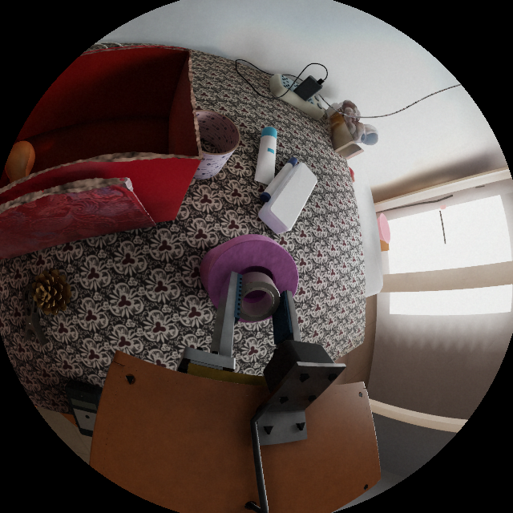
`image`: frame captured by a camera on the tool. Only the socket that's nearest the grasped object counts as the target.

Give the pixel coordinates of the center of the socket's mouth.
(254, 286)
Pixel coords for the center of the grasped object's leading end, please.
(253, 291)
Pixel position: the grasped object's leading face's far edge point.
(259, 308)
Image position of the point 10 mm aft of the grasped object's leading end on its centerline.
(255, 297)
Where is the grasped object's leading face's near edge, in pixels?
(246, 272)
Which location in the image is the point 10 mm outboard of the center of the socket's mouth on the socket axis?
(256, 291)
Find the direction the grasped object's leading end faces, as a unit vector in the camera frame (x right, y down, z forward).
[-0.18, -0.32, 0.93]
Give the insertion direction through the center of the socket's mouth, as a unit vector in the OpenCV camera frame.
[-0.18, -0.32, 0.93]
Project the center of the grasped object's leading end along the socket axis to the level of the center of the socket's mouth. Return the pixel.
(252, 289)
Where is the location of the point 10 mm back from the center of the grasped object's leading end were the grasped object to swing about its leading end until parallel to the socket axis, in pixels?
(255, 297)
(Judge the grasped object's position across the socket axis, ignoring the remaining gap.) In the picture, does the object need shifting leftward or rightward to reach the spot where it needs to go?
It needs shifting rightward.
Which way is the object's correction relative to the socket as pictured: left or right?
Right
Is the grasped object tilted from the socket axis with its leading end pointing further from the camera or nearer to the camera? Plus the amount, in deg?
0°
